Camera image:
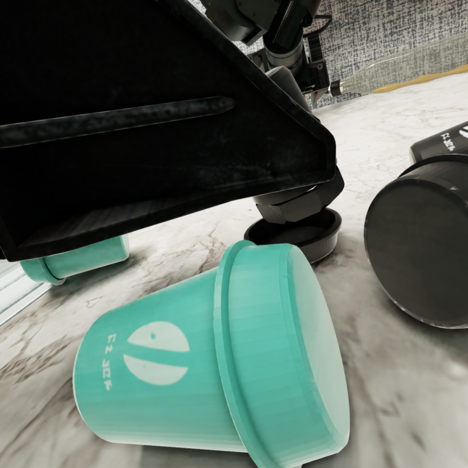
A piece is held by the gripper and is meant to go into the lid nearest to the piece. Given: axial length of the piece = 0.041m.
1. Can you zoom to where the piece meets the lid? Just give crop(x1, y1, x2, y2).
crop(180, 120, 390, 330)
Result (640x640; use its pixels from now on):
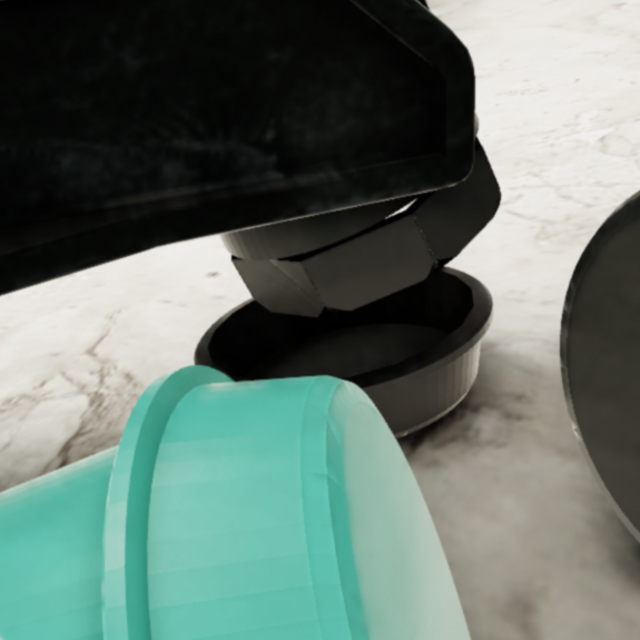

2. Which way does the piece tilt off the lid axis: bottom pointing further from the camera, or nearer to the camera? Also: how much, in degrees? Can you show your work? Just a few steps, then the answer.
If it were straight, the piece would be seen about 71° from end-on
It's seen about 65° from end-on
Its top leans 71 - 65 = 6° nearer to the camera, so its bottom points further from the camera
=> further, 6°

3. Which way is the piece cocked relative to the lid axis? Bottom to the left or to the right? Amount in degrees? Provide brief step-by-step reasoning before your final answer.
Bottom at (373, 237)
10 mm back along its center line: (337, 164)
If it were straight, that would be at (357, 154)
The difference has a component of 21.5 px to the left
At about 9.18 px/mm, that's 21.5 / 9.18 = 2.3 mm
Its top leans asin(2.3 / 10) = 13° that way, so its bottom points to the right
=> right, 13°

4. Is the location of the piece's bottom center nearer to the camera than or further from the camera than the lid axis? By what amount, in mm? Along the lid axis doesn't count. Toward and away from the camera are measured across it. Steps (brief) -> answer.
Bottom at (373, 237), lid at (336, 319)
Gap along the axis ≈ 9.7 mm
Pushed straight in, it lands at (388, 312)
Its miss has a component of 3.8 px nearer to the camera
Scale that way ≈ 3.25 px/mm
Offset = 3.8 / 3.25 = 1.2 mm
=> nearer, 1.2 mm
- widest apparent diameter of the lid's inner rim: 268 px
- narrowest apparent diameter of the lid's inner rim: 105 px
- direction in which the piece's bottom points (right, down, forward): [0.50, 0.77, 0.41]
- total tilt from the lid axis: 15°
